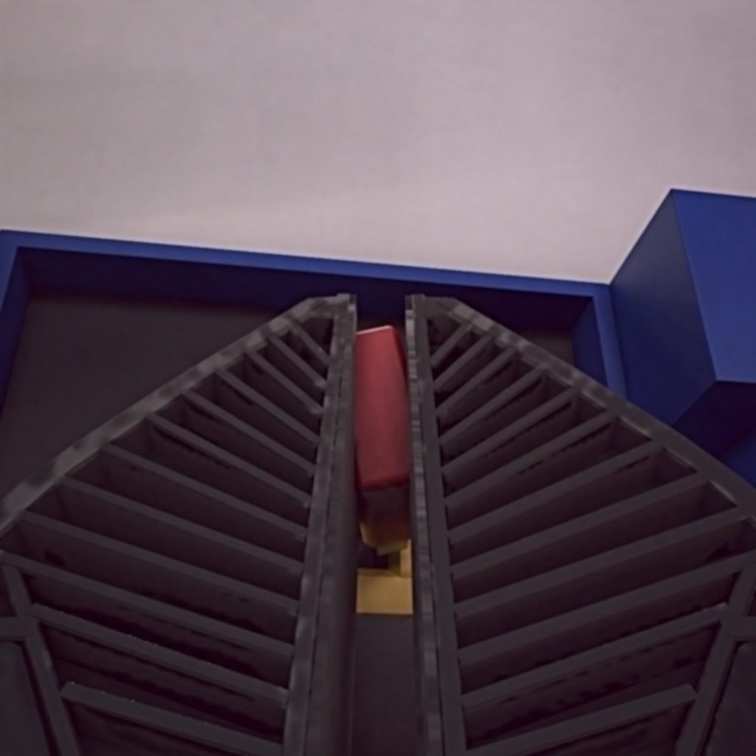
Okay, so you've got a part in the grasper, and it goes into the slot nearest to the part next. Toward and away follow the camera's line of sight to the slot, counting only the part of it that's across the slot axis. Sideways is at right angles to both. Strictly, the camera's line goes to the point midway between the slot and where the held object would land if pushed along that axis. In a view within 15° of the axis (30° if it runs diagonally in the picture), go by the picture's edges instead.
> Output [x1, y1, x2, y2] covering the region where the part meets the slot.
[220, 340, 550, 670]
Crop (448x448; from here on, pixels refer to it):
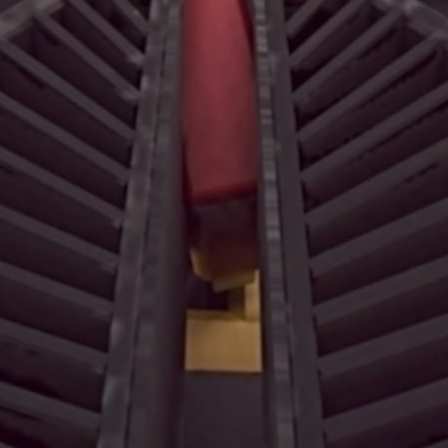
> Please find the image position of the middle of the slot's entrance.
[202, 245]
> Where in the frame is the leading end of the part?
[222, 233]
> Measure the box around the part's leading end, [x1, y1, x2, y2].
[189, 175, 256, 293]
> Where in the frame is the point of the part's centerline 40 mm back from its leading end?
[214, 95]
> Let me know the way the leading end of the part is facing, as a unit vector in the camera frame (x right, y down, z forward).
[0.02, 0.39, 0.92]
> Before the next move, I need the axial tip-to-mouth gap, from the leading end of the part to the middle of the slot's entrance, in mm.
2.7 mm
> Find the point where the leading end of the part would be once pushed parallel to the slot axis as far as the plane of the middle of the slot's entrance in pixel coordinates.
[218, 242]
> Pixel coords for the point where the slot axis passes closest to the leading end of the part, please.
[205, 236]
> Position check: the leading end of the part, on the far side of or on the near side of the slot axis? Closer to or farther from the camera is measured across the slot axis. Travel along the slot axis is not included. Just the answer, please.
far side
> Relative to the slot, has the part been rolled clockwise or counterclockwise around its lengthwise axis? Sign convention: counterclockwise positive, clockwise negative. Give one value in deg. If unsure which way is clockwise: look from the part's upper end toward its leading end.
12.7
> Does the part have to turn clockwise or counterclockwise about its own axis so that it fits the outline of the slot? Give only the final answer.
clockwise
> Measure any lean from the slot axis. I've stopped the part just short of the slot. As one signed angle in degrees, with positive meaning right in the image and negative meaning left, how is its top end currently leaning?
-6.4°
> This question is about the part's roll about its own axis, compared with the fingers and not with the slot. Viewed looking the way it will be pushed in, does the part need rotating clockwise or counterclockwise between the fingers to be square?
clockwise
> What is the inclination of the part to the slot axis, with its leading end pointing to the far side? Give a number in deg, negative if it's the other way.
10.8
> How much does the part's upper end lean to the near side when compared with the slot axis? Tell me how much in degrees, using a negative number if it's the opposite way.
10.8
